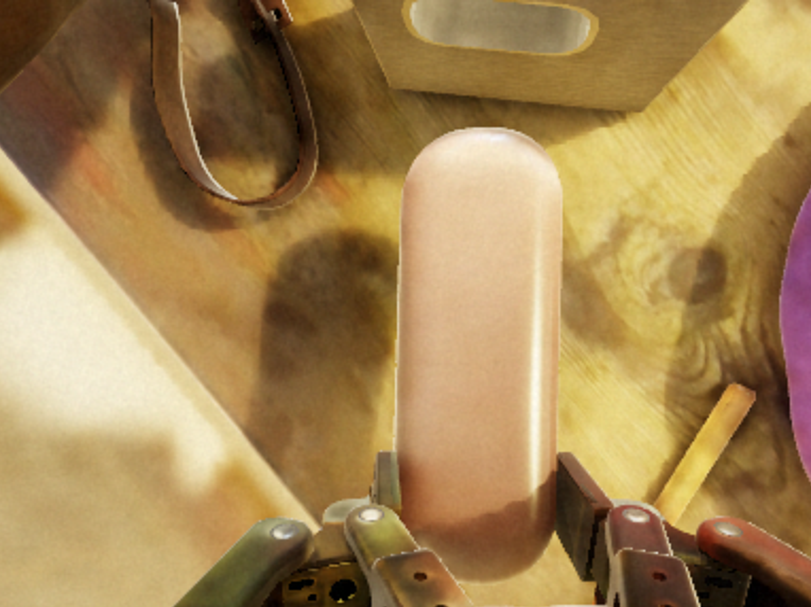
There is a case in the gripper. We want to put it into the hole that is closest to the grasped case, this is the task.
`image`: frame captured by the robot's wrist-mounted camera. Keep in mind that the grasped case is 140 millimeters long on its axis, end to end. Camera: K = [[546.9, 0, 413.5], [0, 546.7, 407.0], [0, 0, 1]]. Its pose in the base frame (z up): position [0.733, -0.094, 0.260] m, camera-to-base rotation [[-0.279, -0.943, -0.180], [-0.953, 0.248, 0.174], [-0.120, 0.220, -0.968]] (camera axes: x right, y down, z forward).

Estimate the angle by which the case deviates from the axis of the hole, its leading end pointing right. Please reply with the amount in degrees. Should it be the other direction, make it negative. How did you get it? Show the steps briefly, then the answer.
Leading end at (482, 138)
50 mm back along its center line: (477, 294)
If it were straight, that would be at (459, 297)
The difference has a component of 17.1 px right
At about 3.05 px/mm, that's 17.1 / 3.05 = 5.6 mm
Its tail end leans asin(5.6 / 50) = 6° that way, so its leading end points left
So: -6
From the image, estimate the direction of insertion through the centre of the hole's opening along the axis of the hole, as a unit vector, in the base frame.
[0.92, -0.40, 0.00]
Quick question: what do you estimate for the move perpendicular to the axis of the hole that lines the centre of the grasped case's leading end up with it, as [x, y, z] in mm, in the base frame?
[0.0, 0.0, -1.9]
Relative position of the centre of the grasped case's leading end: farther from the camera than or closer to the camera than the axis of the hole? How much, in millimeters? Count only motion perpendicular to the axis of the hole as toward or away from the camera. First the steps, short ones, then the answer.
Leading end at (482, 138), hole at (498, 27)
Gap along the axis ≈ 32.3 mm
Pushed straight in, it lands at (498, 24)
Its miss has a component of 2.8 px closer to the camera
Scale that way ≈ 1.49 px/mm
Offset = 2.8 / 1.49 = 1.9 mm
So: Closer, 1.9 mm
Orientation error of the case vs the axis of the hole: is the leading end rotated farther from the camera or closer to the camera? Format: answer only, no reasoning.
Farther
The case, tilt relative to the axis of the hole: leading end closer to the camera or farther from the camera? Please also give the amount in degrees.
Farther, 15°
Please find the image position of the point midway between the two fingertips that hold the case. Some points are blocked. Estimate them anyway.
(472, 476)
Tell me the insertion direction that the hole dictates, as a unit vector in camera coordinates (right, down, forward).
[0.12, -0.96, -0.23]
